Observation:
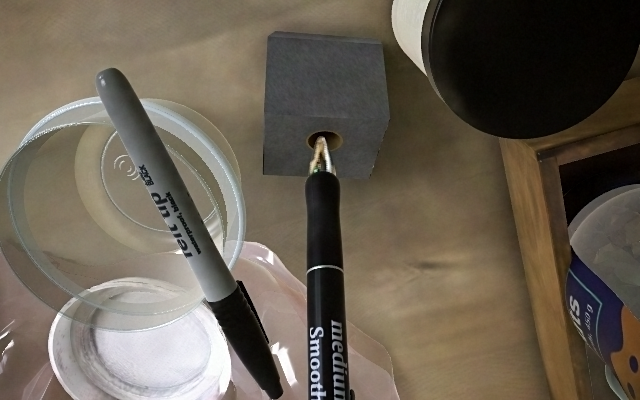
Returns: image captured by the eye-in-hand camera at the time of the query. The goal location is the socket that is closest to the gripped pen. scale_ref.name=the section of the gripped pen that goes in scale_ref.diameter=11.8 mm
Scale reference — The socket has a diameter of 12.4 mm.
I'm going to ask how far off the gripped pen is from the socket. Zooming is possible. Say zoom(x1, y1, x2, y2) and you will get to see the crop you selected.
zoom(230, 60, 410, 240)
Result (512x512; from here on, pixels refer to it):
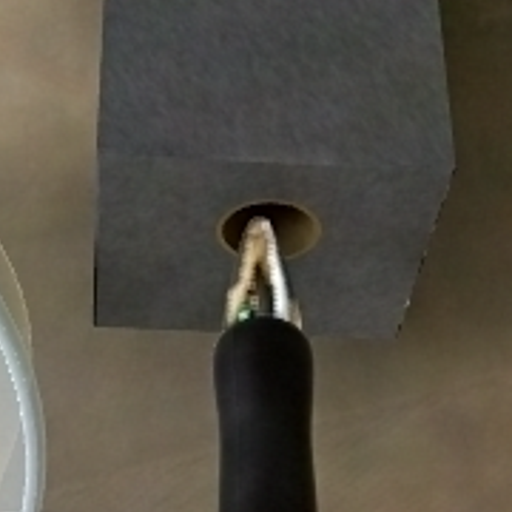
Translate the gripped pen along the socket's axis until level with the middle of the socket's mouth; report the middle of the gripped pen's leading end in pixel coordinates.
(257, 170)
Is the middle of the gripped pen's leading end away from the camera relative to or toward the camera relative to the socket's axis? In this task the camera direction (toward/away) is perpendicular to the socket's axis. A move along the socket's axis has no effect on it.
toward
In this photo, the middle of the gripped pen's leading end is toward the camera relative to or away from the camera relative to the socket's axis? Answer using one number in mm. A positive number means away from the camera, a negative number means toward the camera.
-12.9
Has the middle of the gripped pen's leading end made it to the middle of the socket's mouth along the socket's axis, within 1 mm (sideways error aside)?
no
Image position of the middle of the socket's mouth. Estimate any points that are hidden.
(268, 231)
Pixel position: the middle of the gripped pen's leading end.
(258, 223)
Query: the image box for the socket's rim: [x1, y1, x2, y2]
[222, 202, 315, 258]
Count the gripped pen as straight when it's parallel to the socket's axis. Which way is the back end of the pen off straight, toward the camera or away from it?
Toward the camera, by 4°.
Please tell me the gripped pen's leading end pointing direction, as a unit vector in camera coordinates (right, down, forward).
[-0.02, -0.83, 0.55]
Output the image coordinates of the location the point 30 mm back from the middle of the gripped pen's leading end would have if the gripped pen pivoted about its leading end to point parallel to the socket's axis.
(263, 436)
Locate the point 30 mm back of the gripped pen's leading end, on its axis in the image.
(265, 428)
